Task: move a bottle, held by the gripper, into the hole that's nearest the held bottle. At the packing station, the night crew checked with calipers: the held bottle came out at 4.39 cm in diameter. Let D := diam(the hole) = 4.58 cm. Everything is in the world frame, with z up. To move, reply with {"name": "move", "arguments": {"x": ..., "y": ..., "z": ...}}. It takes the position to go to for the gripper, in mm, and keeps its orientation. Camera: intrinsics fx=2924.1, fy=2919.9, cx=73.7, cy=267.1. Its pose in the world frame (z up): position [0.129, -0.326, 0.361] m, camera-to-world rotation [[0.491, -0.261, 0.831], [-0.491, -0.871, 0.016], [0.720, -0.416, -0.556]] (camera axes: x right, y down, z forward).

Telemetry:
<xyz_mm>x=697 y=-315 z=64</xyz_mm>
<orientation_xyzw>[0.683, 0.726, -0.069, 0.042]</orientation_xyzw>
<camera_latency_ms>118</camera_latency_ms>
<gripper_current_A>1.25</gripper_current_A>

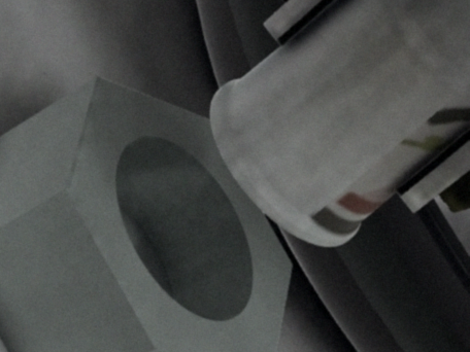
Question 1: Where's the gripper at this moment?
x=697 y=-315 z=64

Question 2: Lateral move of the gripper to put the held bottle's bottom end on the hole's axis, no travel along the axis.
{"name": "move", "arguments": {"x": 693, "y": -316, "z": 64}}

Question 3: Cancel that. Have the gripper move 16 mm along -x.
{"name": "move", "arguments": {"x": 681, "y": -315, "z": 64}}
